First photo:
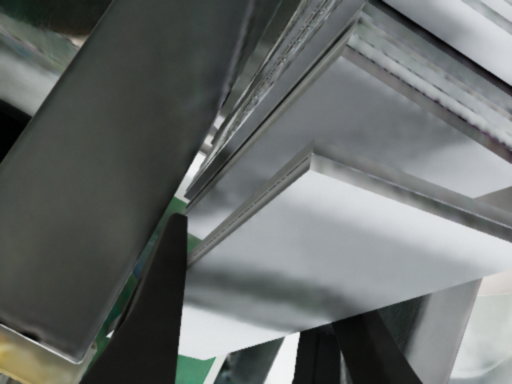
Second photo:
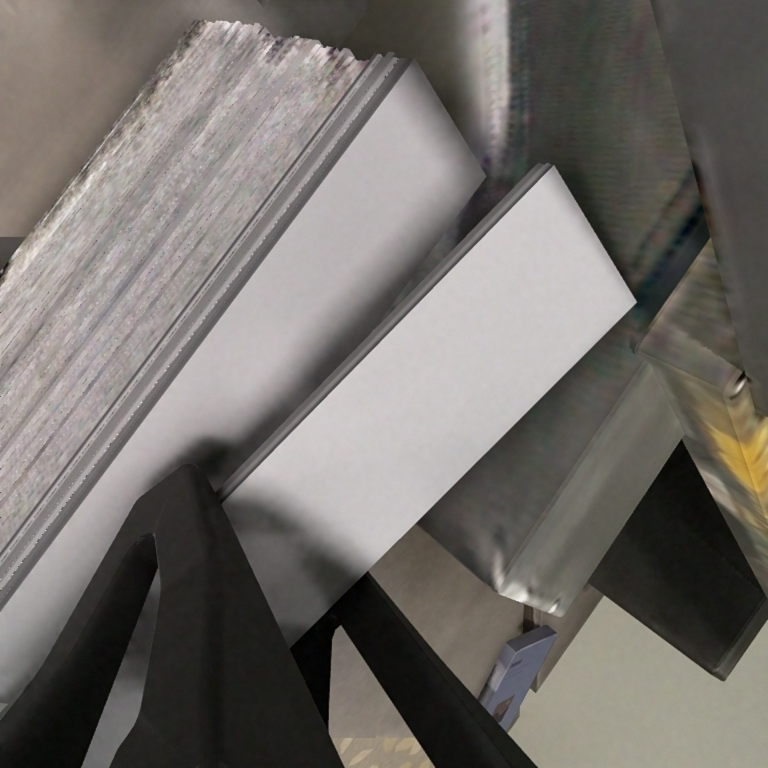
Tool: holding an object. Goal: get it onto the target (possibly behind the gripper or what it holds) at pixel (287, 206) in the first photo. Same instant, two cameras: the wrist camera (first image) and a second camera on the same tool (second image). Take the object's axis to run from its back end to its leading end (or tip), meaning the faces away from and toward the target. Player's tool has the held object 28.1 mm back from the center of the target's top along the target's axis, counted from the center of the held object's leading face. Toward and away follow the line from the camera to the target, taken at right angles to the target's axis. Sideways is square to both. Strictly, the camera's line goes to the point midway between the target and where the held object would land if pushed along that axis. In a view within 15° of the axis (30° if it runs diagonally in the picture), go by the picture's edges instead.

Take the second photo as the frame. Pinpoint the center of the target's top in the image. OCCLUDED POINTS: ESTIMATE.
[217, 441]
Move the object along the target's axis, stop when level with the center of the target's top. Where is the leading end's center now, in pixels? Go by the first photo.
[281, 199]
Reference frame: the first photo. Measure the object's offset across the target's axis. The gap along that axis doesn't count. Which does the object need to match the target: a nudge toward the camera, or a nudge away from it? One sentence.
It needs a nudge away from the camera.
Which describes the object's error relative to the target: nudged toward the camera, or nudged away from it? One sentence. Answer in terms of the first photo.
It's nudged toward the camera.
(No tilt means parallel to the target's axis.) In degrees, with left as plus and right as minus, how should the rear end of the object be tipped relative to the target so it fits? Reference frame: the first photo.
+15°
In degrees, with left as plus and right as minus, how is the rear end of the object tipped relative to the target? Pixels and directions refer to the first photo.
-15°
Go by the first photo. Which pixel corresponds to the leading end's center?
[232, 297]
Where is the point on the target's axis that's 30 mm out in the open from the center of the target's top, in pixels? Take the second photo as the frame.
[296, 521]
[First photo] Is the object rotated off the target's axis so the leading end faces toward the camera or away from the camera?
Away
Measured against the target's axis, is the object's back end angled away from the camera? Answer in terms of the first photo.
No
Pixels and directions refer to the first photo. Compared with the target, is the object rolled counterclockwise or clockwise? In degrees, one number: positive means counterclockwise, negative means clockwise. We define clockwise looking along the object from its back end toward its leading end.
-3
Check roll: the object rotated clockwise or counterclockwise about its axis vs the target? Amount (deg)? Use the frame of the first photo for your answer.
Clockwise, 3 deg
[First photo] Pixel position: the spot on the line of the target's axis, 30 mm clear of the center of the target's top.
[237, 310]
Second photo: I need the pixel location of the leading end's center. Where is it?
[292, 528]
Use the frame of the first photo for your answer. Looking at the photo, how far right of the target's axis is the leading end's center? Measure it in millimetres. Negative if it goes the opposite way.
-2
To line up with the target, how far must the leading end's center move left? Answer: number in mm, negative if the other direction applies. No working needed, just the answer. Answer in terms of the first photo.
-2
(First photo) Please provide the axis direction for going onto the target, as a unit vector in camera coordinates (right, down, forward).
[0.43, -0.84, 0.33]
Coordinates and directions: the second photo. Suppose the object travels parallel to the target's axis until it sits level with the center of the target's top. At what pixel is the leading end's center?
[221, 454]
